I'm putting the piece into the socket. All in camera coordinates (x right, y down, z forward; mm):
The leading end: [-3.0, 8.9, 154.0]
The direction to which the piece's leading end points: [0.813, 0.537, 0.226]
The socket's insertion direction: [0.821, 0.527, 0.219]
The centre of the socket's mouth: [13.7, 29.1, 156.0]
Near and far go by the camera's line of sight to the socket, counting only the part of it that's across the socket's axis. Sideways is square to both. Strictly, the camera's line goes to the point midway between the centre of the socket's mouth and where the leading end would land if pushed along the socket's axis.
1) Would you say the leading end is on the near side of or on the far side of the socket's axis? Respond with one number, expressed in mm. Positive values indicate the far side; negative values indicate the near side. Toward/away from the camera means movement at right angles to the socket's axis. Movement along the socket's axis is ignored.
2.8

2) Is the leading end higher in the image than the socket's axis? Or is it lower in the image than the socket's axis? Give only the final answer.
higher

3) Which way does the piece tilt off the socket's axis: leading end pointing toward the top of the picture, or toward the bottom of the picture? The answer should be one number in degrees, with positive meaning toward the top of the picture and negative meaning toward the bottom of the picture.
-0.7

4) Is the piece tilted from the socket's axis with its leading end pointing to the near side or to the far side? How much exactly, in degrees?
0.5° to the far side
